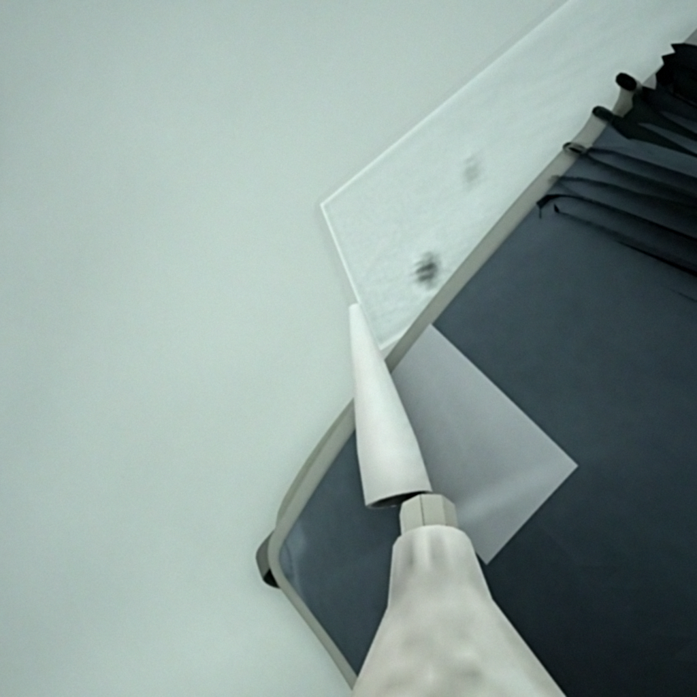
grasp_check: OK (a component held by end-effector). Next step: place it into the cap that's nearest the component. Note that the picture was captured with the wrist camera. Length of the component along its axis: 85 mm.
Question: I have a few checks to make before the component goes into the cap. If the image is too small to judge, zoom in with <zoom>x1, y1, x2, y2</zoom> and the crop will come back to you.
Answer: <zoom>220, 417, 500, 697</zoom>
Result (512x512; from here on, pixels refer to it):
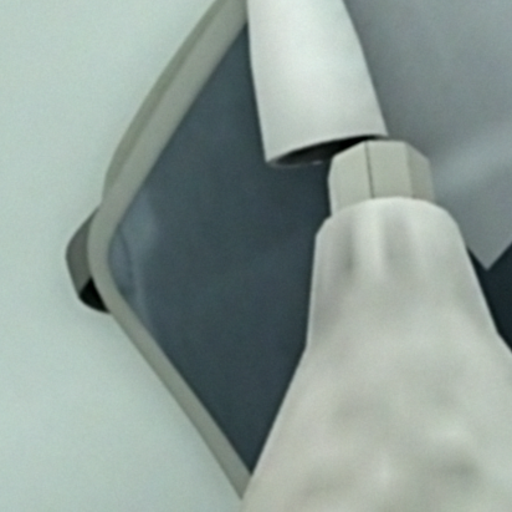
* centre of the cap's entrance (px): (326, 151)
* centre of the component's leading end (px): (377, 169)
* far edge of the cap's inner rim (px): (329, 159)
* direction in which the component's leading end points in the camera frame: [-0.02, -0.65, 0.76]
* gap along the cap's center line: 4 mm
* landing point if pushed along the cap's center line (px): (368, 131)
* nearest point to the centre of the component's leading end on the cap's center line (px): (335, 187)
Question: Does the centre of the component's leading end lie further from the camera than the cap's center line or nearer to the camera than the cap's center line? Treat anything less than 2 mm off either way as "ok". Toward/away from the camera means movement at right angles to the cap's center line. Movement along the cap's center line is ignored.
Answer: nearer
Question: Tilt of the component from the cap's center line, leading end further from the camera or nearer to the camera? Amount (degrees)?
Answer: further, 26 degrees
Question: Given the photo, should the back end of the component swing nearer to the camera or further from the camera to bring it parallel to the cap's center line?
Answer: further
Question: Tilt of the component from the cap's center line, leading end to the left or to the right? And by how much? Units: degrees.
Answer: right, 6 degrees
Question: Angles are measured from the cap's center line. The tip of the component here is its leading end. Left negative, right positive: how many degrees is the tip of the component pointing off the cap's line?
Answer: 6°
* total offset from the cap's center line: 9 mm
